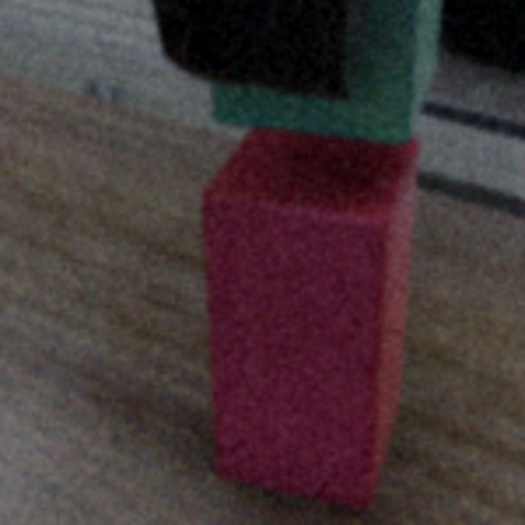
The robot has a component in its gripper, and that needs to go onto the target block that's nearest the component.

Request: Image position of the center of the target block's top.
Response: (316, 161)
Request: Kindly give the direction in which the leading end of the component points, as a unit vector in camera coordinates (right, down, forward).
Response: [-0.01, 0.87, 0.50]
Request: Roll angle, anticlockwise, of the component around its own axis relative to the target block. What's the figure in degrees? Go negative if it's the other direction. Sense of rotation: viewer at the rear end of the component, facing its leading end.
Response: 0.6
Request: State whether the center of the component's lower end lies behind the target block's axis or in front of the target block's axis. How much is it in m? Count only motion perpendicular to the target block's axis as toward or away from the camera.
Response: behind, 0.002 m
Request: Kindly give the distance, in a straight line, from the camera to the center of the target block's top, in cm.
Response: 14.6 cm
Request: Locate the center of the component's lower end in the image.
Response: (331, 95)
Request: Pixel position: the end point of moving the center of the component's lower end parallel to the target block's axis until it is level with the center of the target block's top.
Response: (329, 157)
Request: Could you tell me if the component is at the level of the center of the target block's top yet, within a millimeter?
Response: no
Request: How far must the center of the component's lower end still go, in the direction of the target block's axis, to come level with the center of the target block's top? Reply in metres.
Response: 0.011 m
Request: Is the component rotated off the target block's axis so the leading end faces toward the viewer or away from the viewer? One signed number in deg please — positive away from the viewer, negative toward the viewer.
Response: 0.6
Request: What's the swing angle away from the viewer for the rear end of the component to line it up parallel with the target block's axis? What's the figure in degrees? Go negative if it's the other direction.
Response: 0.6
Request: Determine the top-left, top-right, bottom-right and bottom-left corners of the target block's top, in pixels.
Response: (257, 113), (421, 134), (389, 220), (198, 192)
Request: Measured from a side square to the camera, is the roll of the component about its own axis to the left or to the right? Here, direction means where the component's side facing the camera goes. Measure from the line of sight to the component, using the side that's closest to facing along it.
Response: left
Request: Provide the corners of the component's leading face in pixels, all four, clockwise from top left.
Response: (268, 52), (437, 69), (409, 148), (210, 124)
